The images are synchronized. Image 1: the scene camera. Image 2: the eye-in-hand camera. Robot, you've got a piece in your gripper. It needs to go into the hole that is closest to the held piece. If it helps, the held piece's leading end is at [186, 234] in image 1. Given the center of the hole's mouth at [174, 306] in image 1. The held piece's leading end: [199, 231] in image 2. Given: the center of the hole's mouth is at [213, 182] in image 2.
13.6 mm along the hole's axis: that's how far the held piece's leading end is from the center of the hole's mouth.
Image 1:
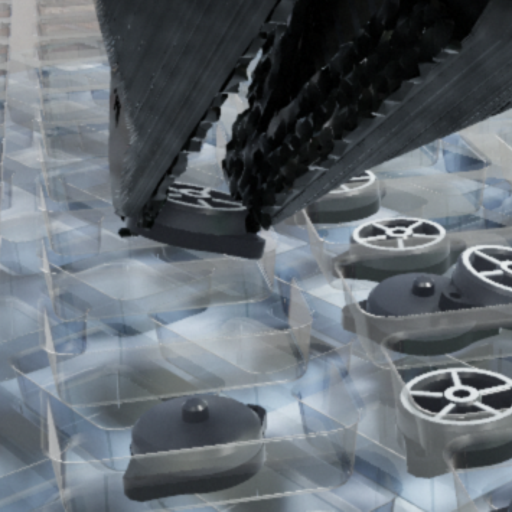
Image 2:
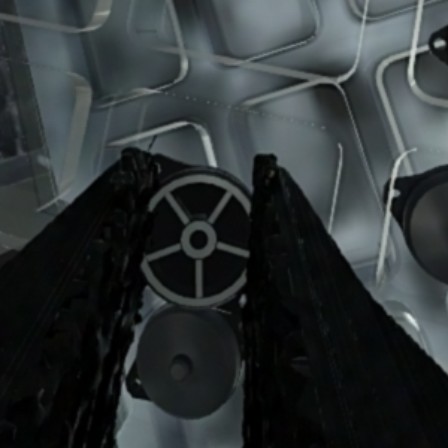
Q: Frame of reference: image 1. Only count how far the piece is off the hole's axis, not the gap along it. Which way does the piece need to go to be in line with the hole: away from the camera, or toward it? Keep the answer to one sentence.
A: It needs to go away from the camera.
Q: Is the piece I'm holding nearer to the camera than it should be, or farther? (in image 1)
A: It's nearer than it should be.
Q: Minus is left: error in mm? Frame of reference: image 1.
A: 2.8 mm
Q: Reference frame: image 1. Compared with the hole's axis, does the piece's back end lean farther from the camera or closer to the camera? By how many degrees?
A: 7° farther
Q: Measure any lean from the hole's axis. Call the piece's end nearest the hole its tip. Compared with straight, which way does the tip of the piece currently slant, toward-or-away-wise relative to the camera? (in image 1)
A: Toward the camera
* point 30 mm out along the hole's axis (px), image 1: [160, 126]
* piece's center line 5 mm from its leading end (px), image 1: [192, 203]
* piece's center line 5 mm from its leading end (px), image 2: [198, 237]
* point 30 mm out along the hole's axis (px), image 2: [150, 221]
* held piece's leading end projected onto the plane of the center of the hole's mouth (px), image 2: [222, 212]
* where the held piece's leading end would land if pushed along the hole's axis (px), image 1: [192, 315]
